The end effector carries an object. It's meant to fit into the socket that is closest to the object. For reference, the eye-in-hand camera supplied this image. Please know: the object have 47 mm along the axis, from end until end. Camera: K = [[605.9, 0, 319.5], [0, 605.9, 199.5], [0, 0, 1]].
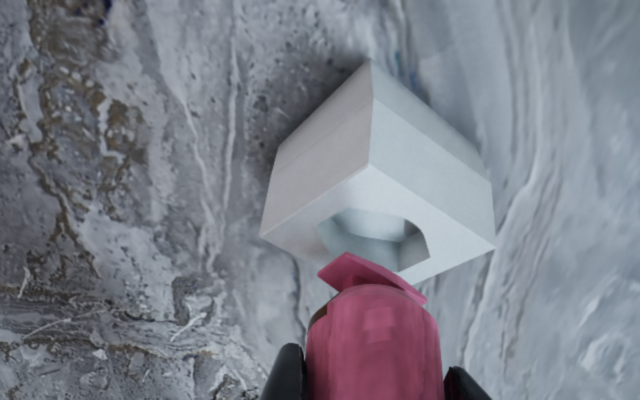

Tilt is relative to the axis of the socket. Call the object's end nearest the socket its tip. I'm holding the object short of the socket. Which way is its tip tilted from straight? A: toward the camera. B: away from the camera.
B
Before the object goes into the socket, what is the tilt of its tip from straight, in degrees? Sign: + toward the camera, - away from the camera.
-7°
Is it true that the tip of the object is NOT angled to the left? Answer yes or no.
no
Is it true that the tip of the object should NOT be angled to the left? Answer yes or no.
yes
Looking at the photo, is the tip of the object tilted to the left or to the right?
To the left.
